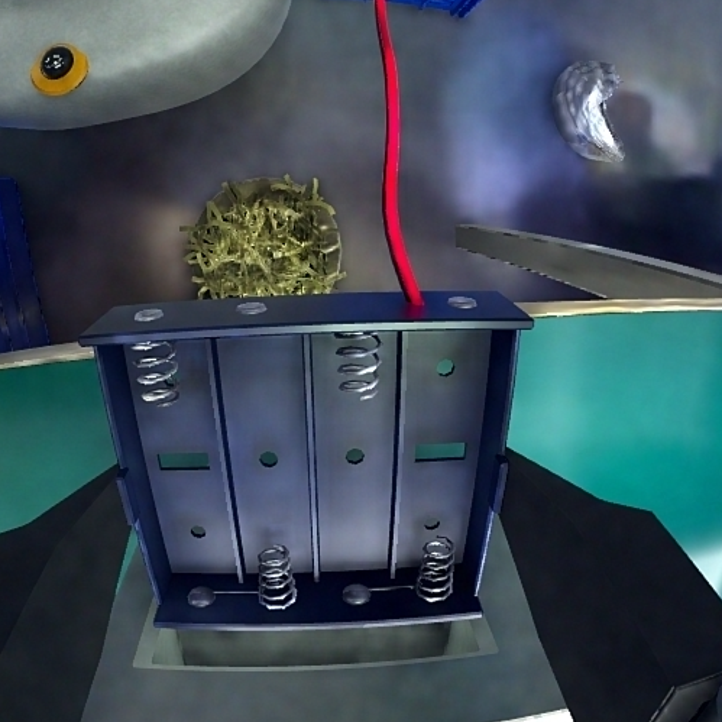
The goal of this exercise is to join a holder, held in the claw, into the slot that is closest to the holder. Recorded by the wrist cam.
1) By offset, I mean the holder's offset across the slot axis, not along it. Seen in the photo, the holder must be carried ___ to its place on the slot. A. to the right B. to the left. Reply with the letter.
B

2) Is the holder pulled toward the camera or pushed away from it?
pulled

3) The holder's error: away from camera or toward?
Toward the camera.

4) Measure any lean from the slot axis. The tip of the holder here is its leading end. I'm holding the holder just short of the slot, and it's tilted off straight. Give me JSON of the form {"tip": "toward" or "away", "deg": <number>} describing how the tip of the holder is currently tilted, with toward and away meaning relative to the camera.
{"tip": "away", "deg": 4.3}

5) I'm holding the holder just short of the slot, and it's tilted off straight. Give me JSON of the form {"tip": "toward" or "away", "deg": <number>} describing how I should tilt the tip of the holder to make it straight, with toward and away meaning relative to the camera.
{"tip": "toward", "deg": 4.3}
